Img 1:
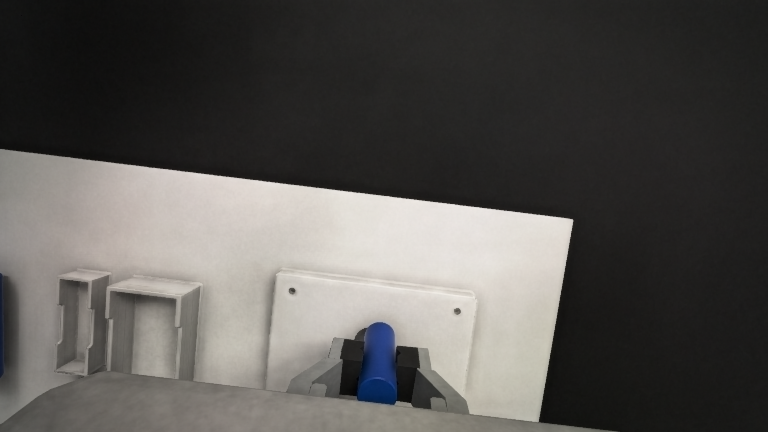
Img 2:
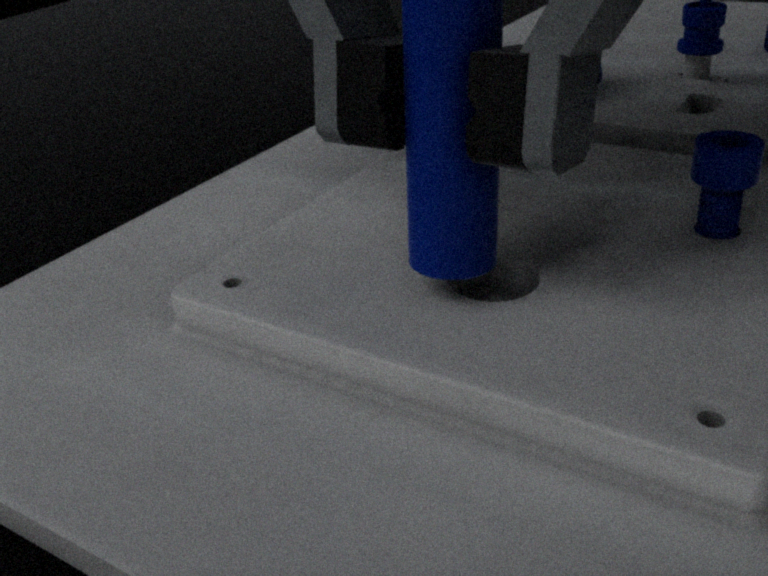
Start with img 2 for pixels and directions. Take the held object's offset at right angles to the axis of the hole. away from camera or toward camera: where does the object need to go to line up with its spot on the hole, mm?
away from camera, 4 mm
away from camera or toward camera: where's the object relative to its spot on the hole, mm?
toward camera, 4 mm
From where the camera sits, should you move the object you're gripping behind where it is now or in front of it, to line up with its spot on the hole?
Behind
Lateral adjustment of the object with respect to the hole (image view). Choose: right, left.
Right
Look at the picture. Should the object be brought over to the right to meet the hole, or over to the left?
right
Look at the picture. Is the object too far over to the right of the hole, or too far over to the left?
left
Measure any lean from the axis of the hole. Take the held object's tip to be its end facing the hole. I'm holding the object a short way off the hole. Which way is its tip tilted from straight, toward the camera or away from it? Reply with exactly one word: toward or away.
toward
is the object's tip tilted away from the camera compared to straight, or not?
no
